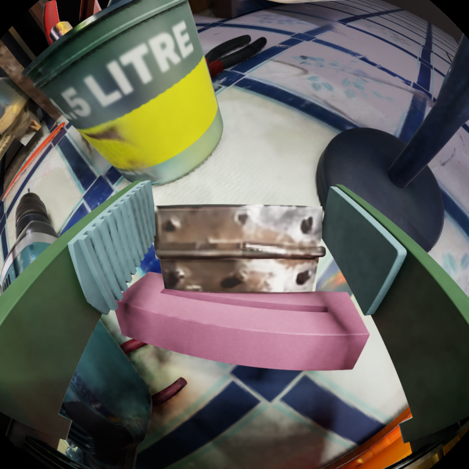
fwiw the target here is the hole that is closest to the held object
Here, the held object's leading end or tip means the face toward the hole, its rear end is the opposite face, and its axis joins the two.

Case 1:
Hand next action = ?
Twist the held object 10 degrees clockwise, as seen from its rear end. Shift the held object 7 mm towards the camera. Then guide it straight in.

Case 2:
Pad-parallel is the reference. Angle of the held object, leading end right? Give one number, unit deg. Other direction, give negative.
-1

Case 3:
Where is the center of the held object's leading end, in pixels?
(240, 292)

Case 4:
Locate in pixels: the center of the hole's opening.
(241, 302)

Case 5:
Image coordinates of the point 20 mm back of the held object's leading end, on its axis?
(242, 250)

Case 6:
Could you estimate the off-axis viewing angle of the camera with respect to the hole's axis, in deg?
56

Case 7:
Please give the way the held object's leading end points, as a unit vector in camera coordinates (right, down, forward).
[-0.03, 0.97, 0.25]

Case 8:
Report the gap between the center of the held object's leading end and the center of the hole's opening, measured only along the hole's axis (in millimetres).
1

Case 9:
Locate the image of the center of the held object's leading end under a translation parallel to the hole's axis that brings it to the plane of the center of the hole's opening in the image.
(240, 294)
